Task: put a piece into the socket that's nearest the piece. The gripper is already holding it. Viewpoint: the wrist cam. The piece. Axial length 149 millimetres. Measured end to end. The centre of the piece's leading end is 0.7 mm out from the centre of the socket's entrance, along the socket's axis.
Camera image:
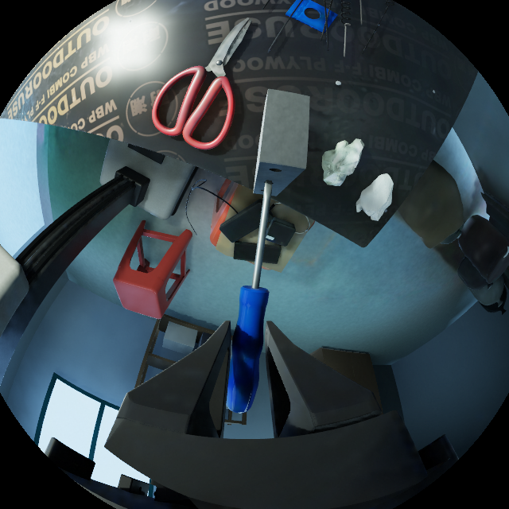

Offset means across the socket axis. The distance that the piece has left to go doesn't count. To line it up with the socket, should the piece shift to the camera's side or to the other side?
the other side
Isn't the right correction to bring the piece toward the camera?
No
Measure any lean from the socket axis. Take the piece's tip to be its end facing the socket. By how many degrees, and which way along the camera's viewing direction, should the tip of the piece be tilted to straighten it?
10° toward the camera
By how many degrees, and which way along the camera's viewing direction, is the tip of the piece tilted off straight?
10° away from the camera
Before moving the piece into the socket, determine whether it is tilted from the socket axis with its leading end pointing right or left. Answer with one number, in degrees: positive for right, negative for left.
1
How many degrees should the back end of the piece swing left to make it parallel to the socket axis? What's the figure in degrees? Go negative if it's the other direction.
-1
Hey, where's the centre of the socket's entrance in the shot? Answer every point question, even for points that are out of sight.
(268, 182)
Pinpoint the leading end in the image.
(269, 180)
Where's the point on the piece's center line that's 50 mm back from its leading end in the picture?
(258, 265)
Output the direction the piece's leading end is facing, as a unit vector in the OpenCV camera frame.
[0.13, -0.99, 0.02]
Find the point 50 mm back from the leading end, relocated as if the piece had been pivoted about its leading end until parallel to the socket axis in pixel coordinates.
(259, 264)
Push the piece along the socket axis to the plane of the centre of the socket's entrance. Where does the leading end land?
(269, 179)
